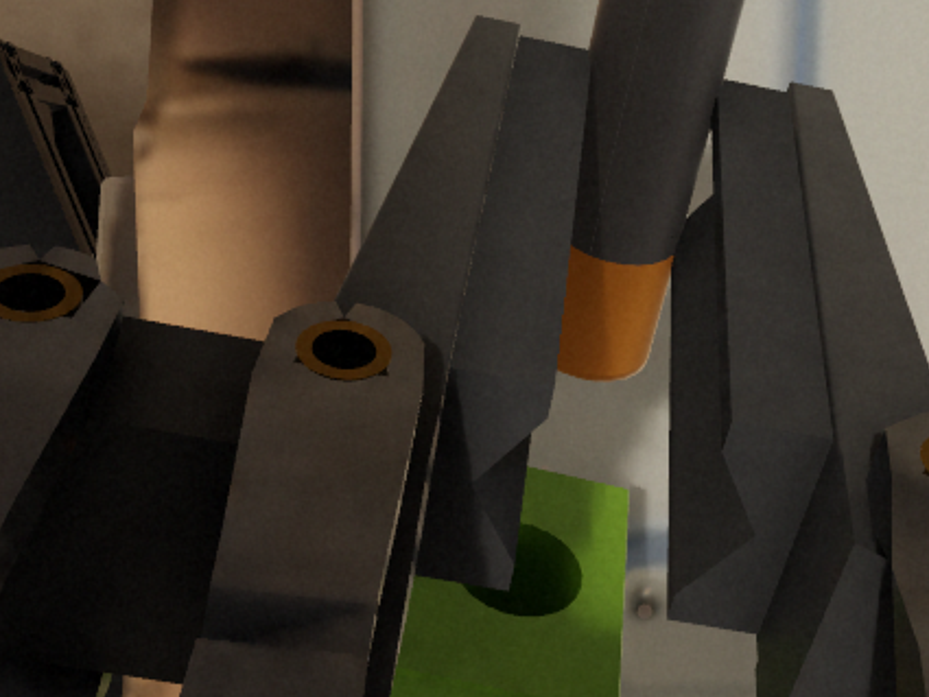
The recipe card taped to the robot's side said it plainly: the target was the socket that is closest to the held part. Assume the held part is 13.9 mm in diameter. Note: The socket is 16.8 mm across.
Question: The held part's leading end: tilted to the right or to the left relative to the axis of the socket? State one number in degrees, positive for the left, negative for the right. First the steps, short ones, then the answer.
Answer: Leading end at x=585, y=356
30 mm back along its center line: x=641, y=125
If it were straight, that would be at x=657, y=129
The difference has a component of 17.0 px to the left
At about 9.64 px/mm, that's 17.0 / 9.64 = 1.8 mm
Its rear end leans asin(1.8 / 30) = 3° that way, so its leading end points to the right
Final answer: -3

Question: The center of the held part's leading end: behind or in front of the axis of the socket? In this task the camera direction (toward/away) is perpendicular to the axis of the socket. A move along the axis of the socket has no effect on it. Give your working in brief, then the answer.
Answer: Leading end at x=585, y=356, socket at x=518, y=567
Gap along the axis ≈ 32.6 mm
Pushed straight in, it lands at x=522, y=556
Its miss has a component of 11.6 px away from the viewer
Scale that way ≈ 5.39 px/mm
Offset = 11.6 / 5.39 = 2.2 mm
Final answer: behind

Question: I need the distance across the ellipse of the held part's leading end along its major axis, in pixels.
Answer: 107 px

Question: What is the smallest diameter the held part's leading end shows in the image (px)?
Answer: 60 px

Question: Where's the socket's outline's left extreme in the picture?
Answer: x=454, y=547

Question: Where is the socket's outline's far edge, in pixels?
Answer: x=531, y=525

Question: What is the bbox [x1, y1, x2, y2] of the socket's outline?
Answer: [452, 521, 582, 616]

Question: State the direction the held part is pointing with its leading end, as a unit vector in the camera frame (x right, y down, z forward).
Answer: [-0.21, 0.79, 0.57]

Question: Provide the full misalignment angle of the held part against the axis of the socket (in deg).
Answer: 3°
